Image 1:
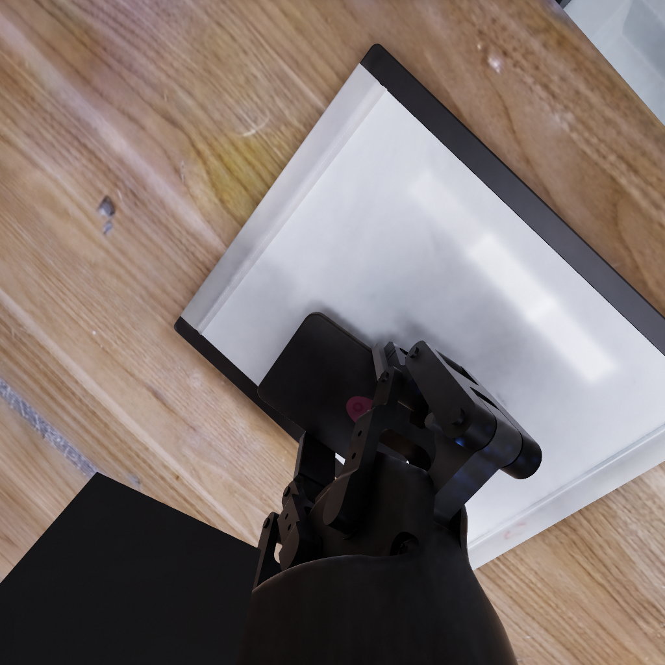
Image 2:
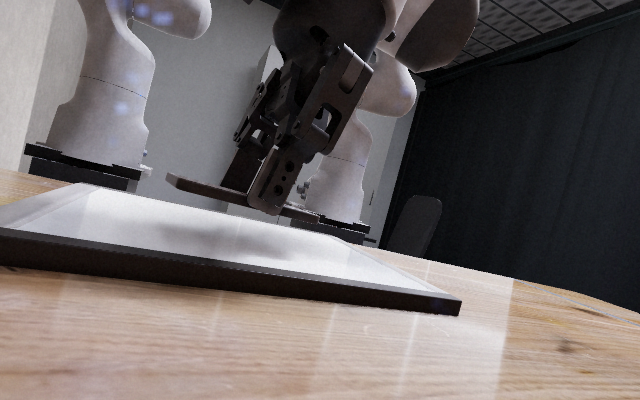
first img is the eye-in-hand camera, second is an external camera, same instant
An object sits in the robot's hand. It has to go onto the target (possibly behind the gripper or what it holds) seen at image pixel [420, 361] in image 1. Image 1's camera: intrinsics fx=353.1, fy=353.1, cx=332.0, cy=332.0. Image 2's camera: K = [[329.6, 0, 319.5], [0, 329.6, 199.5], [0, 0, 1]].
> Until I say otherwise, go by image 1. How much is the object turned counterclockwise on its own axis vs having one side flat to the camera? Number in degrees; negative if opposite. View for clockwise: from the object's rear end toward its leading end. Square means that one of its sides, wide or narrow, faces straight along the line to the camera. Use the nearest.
-21

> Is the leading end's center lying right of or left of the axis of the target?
Left

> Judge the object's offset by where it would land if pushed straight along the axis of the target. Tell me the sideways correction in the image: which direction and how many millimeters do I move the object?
Right, 36.9 mm

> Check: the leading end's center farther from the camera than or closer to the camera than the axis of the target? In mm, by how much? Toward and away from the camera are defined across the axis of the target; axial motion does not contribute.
21.4 mm farther

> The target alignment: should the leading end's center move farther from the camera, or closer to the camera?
Closer

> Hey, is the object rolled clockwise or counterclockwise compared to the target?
Counterclockwise

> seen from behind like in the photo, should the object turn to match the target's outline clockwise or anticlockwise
clockwise

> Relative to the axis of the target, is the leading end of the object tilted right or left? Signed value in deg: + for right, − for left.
-2

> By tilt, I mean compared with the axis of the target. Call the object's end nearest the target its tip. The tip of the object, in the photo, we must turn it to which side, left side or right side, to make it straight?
right
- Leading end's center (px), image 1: (350, 398)
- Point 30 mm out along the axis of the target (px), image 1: (421, 380)
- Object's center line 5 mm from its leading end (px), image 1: (349, 402)
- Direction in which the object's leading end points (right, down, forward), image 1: [0.18, -0.28, 0.94]
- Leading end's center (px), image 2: (241, 202)
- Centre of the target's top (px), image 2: (246, 233)
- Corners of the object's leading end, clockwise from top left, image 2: (163, 180), (282, 211), (321, 226), (176, 189)
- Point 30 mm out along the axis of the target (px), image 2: (255, 199)
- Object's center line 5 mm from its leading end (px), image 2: (243, 196)
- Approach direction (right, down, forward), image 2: [-0.26, 0.97, 0.02]
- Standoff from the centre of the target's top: 27.6 mm
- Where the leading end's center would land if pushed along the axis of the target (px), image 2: (231, 240)
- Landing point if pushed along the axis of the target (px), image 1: (357, 379)

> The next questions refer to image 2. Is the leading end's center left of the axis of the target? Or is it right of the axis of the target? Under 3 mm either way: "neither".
Left
